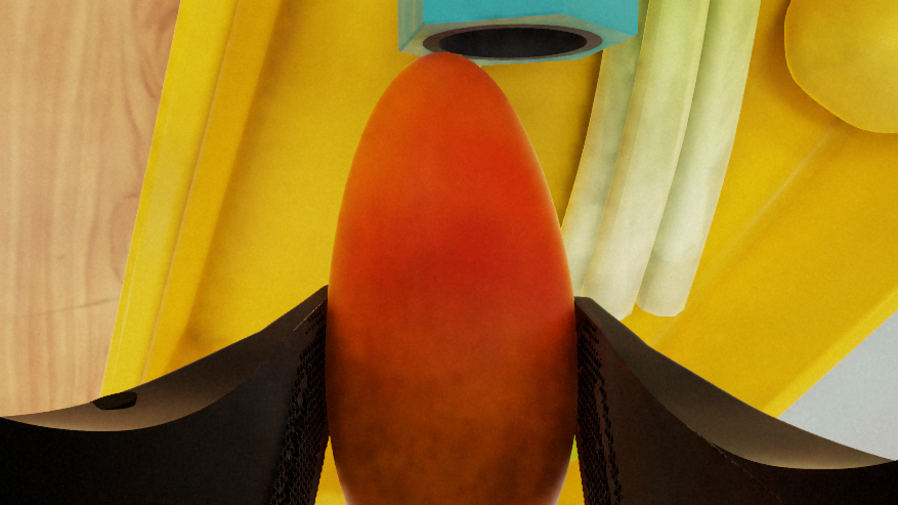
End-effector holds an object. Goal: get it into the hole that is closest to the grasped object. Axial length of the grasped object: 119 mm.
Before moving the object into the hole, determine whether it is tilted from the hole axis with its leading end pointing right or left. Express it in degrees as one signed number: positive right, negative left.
-1
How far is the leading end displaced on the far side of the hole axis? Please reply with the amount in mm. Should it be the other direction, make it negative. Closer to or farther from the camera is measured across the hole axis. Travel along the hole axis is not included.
-6
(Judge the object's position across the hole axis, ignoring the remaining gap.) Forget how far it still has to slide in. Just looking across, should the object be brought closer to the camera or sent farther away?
farther away
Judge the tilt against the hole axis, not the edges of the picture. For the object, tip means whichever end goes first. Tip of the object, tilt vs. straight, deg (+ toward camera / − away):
-18°
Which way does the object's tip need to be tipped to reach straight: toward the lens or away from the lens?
Toward the lens, by 18°.
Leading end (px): (443, 57)
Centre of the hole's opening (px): (512, 44)
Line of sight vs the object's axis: 62 degrees
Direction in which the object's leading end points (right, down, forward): [-0.02, -0.98, 0.18]
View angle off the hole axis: 78 degrees
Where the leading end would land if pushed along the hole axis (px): (443, 40)
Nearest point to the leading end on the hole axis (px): (512, 61)
